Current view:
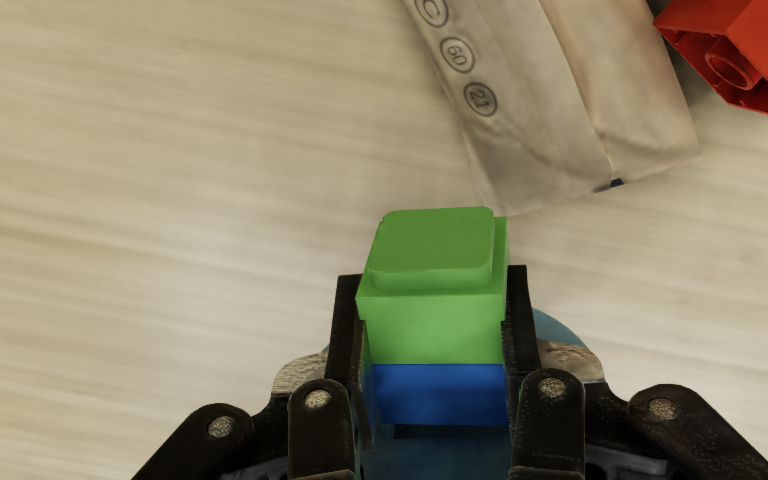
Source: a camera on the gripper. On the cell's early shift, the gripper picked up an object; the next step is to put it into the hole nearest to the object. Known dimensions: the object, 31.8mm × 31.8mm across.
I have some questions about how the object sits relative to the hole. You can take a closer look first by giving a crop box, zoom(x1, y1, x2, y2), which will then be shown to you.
zoom(300, 170, 610, 480)
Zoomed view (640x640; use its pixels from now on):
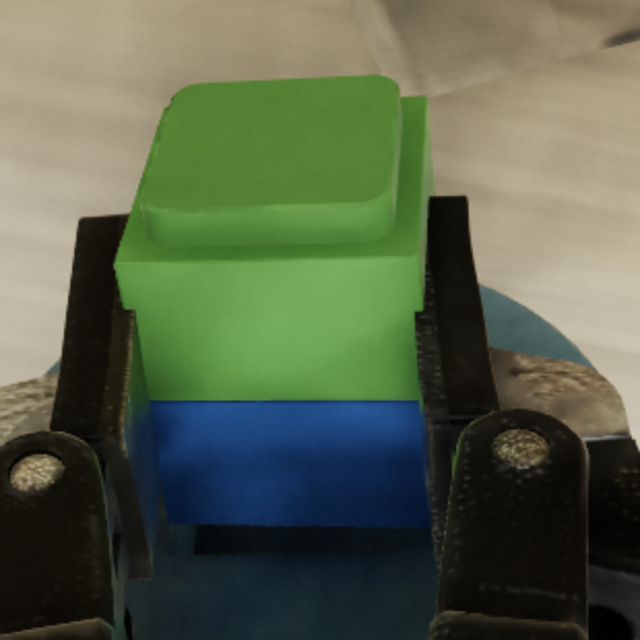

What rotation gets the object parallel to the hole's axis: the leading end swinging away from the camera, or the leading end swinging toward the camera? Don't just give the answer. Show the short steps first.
Leading end at (313, 431)
30 mm back along its center line: (287, 235)
If it were straight, that would be at (291, 241)
The difference has a component of 6.8 px away from the camera
At about 5.42 px/mm, that's 6.8 / 5.42 = 1.3 mm
Its tail end leans asin(1.3 / 30) = 2° that way, so its leading end points toward the camera
=> away

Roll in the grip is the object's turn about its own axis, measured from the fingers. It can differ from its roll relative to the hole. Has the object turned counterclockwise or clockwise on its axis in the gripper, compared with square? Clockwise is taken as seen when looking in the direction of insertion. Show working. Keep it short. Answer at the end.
Across its leading end, its midline runs from (188, 431) to (444, 431)
Square in the fingers, that would run from (187, 440) to (443, 422)
So it's rolled about 6° clockwise
=> clockwise

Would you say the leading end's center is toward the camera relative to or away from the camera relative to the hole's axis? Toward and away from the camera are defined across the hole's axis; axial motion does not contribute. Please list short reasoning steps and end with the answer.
Leading end at (313, 431), hole at (303, 451)
Gap along the axis ≈ 4.9 mm
Pushed straight in, it lands at (317, 459)
Its miss has a component of 9.5 px toward the camera
Scale that way ≈ 5.8 px/mm
Offset = 9.5 / 5.8 = 1.6 mm
=> toward

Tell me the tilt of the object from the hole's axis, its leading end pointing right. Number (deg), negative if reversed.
1

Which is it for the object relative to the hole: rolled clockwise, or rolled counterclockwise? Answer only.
clockwise

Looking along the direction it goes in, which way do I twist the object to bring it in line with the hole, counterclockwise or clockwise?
Twist it 4° counterclockwise.

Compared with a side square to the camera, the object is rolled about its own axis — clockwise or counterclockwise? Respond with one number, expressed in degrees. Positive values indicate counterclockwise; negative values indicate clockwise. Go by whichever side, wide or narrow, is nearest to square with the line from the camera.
-10
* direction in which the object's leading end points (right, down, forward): [0.15, 0.84, 0.52]
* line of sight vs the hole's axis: 44°
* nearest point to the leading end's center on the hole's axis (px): (300, 423)
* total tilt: 2°
